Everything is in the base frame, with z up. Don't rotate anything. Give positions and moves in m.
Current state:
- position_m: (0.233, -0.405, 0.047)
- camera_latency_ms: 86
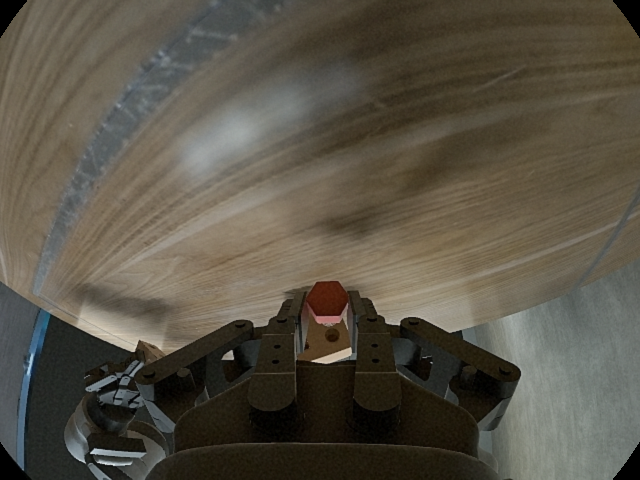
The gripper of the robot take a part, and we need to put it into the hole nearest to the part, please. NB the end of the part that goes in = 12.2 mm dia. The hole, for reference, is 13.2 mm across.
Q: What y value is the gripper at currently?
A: -0.405
